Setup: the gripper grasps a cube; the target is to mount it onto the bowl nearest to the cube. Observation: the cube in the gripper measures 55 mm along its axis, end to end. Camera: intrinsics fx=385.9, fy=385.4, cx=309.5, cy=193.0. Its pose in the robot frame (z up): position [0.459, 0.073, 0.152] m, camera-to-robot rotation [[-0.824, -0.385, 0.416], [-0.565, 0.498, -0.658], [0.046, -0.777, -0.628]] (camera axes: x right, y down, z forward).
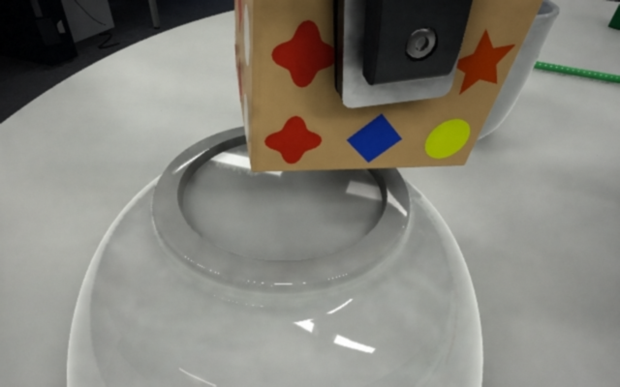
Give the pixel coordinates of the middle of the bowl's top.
x=284, y=190

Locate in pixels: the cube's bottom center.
x=336, y=114

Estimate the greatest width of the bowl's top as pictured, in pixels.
201 px

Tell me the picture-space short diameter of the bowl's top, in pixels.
127 px

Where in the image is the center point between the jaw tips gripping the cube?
x=354, y=53

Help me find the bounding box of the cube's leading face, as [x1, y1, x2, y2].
[235, 70, 464, 175]

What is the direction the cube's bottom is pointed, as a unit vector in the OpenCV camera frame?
[-0.12, 0.75, 0.65]

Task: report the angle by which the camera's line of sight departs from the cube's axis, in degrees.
62°

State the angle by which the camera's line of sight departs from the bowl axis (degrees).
51°

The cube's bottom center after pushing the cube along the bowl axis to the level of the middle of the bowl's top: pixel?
x=330, y=171

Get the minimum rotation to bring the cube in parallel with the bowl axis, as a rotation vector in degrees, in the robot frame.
[-1, 5, 0]

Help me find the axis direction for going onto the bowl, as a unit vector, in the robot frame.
[0.00, 0.00, -1.00]

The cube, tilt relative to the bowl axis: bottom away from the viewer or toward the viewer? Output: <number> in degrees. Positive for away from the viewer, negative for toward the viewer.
2

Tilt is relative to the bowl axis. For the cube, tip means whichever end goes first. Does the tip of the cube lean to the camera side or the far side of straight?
It leans to the far side, by 2°.

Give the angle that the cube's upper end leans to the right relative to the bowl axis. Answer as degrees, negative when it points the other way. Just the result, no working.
5

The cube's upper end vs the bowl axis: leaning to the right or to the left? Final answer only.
Right

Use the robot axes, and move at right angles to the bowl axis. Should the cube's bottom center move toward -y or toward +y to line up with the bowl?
+y

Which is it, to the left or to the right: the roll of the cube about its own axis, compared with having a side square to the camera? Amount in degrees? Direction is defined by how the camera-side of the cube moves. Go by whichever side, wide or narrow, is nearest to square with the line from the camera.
Right, 20°

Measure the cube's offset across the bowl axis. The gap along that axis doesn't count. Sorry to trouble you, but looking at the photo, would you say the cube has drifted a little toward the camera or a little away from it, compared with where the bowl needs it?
away

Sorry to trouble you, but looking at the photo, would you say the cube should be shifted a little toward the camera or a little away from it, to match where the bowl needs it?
toward

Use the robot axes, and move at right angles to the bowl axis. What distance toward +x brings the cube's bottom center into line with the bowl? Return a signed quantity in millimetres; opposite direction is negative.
6.0
